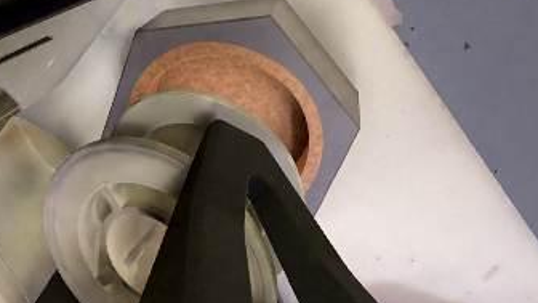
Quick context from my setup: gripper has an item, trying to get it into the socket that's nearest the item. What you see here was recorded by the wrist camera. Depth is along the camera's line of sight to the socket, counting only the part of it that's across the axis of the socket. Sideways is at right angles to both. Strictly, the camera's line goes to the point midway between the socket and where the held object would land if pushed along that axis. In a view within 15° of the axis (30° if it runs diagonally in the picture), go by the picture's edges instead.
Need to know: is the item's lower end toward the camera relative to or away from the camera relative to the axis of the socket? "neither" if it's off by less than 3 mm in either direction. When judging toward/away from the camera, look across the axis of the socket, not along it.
Toward
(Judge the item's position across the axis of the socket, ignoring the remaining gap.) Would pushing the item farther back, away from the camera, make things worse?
No
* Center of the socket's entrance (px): (220, 136)
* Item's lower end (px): (199, 188)
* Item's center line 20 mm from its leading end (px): (165, 229)
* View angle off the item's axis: 38°
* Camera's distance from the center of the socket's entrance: 18.9 cm
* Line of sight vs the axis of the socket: 28°
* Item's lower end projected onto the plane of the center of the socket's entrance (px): (228, 129)
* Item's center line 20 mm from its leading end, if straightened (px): (179, 232)
